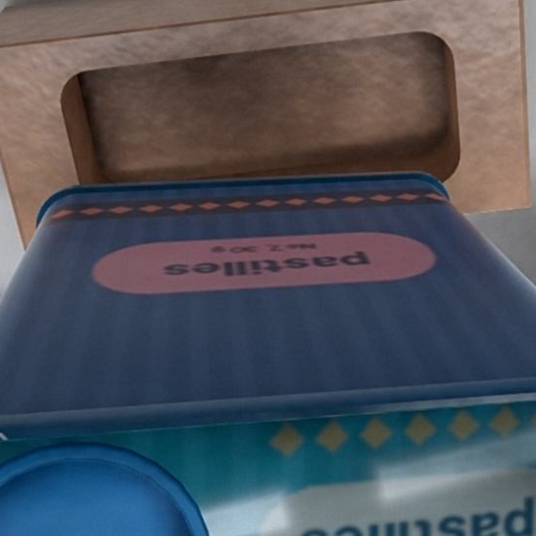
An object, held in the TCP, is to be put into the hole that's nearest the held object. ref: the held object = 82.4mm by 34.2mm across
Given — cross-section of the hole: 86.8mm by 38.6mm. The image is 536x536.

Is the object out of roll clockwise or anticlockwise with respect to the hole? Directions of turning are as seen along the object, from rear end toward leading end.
clockwise

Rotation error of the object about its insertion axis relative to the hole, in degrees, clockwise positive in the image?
+7

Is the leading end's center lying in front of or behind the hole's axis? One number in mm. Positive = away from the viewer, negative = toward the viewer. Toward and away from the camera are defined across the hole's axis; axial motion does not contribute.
+16

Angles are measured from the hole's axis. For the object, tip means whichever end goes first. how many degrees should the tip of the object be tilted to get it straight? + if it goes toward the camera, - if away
+16°

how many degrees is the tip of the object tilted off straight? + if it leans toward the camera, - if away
-16°

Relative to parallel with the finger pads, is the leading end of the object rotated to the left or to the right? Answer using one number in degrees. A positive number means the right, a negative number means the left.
-7

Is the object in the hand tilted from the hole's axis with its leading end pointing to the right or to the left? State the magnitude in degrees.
left, 5°

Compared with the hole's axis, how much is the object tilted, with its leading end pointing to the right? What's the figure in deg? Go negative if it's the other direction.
-5

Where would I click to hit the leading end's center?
(249, 259)

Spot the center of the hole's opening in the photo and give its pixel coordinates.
(263, 130)

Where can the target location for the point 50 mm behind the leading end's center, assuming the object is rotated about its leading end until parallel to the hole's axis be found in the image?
(235, 452)

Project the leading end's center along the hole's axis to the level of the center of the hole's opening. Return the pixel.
(254, 191)
